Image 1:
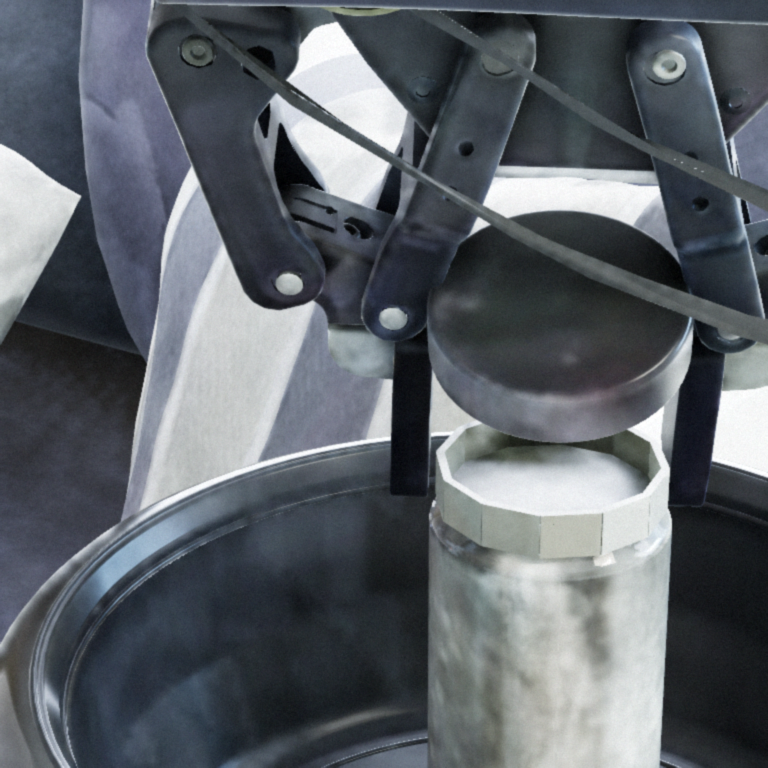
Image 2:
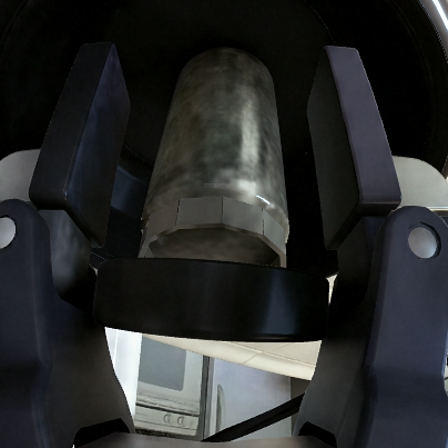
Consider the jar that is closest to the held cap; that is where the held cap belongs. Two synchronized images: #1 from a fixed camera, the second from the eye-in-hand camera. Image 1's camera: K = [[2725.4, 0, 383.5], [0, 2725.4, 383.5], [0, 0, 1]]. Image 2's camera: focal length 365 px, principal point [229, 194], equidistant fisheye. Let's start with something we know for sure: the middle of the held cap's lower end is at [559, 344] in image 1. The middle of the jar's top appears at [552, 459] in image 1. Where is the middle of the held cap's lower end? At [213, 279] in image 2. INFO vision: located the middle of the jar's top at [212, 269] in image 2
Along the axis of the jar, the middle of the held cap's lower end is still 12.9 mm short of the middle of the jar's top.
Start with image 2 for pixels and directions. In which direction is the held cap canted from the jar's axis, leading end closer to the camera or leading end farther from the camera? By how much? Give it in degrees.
22 degrees closer
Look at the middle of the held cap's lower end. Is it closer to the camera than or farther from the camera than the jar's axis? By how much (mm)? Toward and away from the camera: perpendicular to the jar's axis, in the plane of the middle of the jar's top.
17.8 mm closer
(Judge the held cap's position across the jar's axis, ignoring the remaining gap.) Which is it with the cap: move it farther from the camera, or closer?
Move it farther from the camera, 17.8 mm.
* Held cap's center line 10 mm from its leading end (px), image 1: [560, 303]
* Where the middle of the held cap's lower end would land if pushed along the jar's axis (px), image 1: [557, 412]
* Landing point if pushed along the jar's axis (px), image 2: [216, 227]
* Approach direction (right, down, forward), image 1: [0.00, 0.90, 0.44]
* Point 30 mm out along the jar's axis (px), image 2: [205, 385]
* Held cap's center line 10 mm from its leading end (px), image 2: [209, 330]
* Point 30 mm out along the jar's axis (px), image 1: [557, 294]
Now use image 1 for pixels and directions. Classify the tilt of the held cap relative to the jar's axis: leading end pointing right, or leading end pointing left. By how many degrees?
1 degree right
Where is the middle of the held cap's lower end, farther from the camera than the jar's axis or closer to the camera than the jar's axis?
Farther
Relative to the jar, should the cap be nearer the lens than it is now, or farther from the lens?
Nearer
